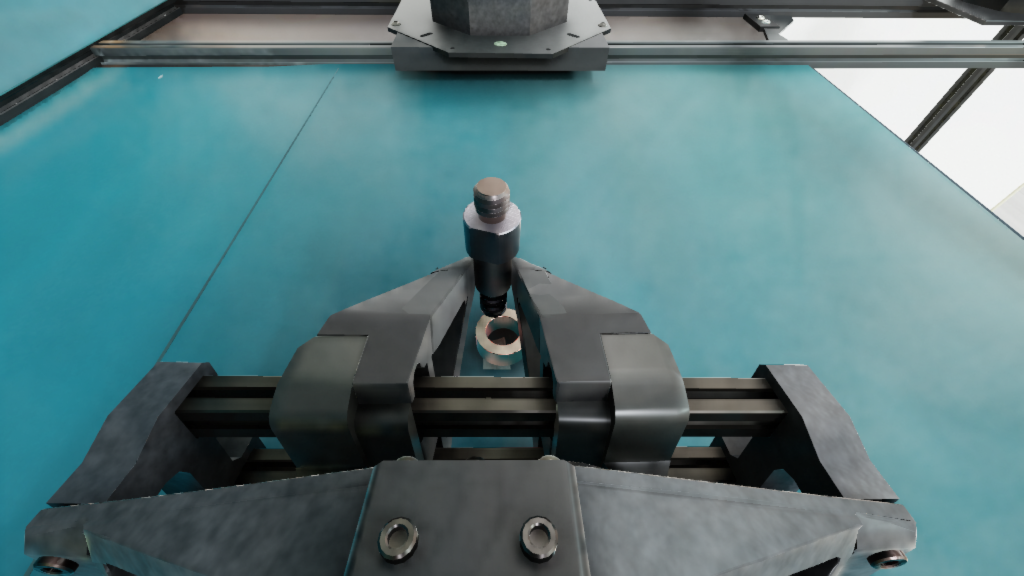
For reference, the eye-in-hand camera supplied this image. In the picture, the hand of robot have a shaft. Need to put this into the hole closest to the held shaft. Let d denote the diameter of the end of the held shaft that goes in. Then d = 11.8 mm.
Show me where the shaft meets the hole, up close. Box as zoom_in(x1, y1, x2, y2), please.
zoom_in(440, 250, 580, 390)
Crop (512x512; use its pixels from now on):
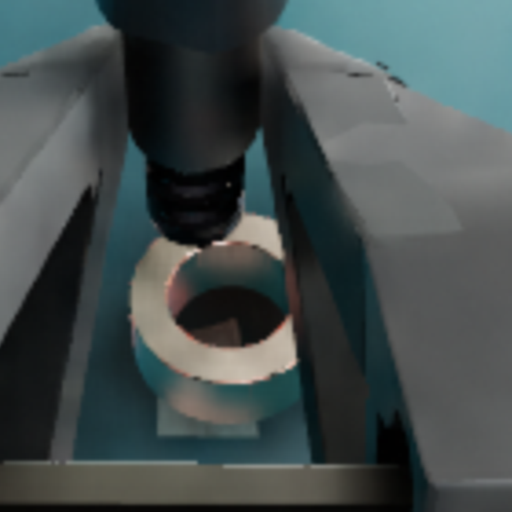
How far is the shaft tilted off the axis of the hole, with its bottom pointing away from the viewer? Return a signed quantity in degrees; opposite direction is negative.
1
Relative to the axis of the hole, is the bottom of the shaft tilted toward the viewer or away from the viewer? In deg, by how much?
away, 1°
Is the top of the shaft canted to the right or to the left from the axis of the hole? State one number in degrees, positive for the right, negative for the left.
1
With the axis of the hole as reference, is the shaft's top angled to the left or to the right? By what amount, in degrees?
right, 1°
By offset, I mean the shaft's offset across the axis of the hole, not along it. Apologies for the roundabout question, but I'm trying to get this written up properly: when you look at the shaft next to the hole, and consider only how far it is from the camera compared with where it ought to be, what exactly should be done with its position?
Move it closer to the camera
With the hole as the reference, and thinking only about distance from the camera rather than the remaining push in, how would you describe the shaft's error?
Further from the camera than the target
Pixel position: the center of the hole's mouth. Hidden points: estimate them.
(230, 293)
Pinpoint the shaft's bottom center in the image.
(196, 215)
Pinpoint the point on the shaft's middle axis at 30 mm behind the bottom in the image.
(194, 52)
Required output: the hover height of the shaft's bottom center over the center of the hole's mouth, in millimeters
5.5 mm
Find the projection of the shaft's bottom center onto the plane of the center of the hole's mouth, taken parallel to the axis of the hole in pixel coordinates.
(197, 241)
